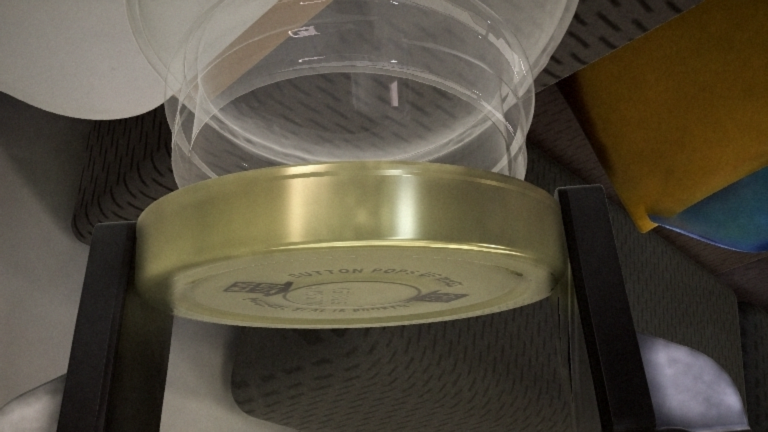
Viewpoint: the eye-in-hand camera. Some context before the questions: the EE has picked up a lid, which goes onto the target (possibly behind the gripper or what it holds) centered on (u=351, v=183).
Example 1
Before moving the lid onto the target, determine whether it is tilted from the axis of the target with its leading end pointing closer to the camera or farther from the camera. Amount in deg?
16° closer
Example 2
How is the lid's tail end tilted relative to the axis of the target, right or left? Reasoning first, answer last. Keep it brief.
Leading end at [352, 231]
10 mm back along its center line: [354, 293]
If it were straight, that would be at [352, 287]
The difference has a component of 2.1 px right
At about 6.48 px/mm, that's 2.1 / 6.48 = 0.3 mm
Its tail end leans asin(0.3 / 10) = 2° that way, so its leading end points left
Final answer: Right
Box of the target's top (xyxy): [168, 59, 527, 267]
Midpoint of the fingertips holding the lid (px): [352, 207]
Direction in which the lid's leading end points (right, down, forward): [-0.04, -0.96, 0.28]
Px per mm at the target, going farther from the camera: 3.4
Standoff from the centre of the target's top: 9.6 mm
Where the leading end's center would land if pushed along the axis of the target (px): [352, 182]
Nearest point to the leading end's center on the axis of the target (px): [351, 233]
